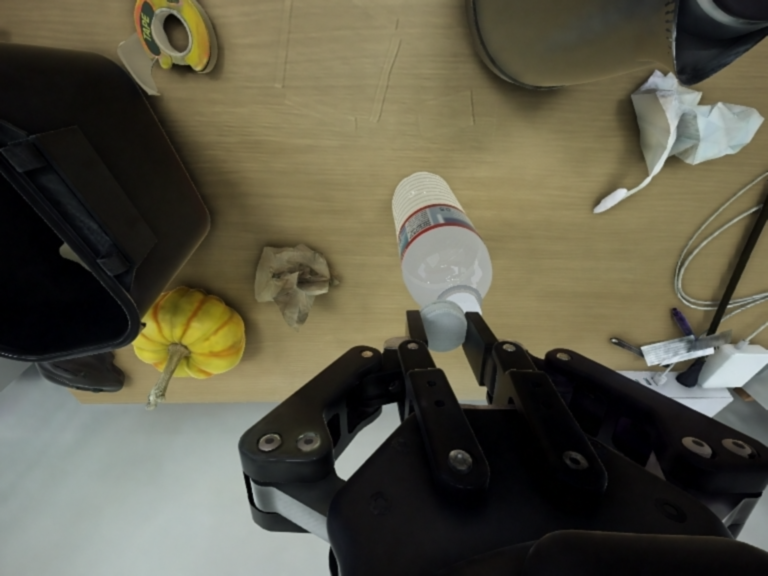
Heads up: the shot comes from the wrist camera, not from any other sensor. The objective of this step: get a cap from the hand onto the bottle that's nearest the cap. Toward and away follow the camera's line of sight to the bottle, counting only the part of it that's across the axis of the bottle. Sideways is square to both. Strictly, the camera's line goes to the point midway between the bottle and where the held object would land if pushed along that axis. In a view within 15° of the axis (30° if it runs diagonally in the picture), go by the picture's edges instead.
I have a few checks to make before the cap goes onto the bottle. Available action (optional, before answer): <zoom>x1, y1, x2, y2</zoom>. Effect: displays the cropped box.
<zoom>370, 240, 520, 390</zoom>
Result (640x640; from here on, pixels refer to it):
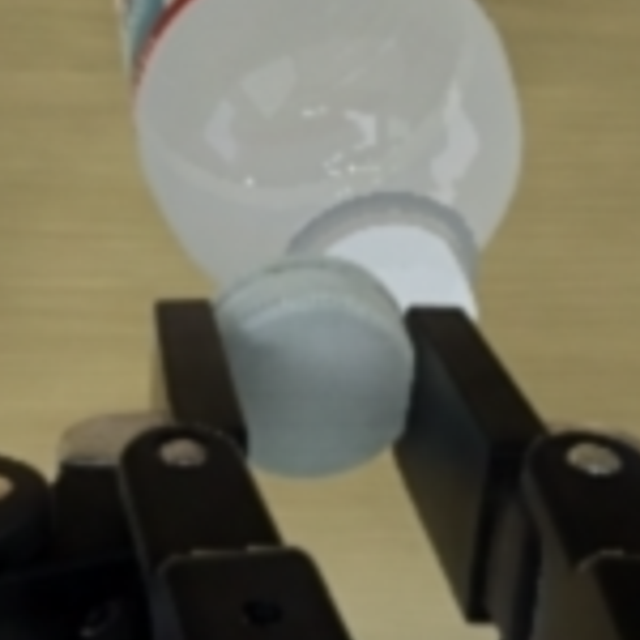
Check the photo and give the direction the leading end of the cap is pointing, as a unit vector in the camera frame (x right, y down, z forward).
[0.02, -0.43, 0.90]
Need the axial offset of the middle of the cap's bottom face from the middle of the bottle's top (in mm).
8.8 mm
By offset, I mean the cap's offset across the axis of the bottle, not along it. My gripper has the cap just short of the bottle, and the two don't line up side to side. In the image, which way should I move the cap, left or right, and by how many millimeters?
Right, 13.2 mm
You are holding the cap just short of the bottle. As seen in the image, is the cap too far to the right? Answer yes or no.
No
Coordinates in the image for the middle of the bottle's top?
[396, 327]
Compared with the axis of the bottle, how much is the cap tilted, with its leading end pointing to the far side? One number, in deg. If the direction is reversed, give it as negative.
11
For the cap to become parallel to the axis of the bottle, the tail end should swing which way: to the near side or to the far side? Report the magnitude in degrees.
Far side, 11°
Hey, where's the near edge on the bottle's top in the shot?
[380, 269]
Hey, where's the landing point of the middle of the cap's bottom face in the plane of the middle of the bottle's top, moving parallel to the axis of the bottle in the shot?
[286, 303]
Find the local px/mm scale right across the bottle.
7.3
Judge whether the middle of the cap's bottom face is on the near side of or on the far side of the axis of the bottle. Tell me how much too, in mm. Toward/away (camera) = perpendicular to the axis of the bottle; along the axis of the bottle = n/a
Near side, 10.1 mm
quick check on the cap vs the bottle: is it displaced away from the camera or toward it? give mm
toward the camera, 10.1 mm
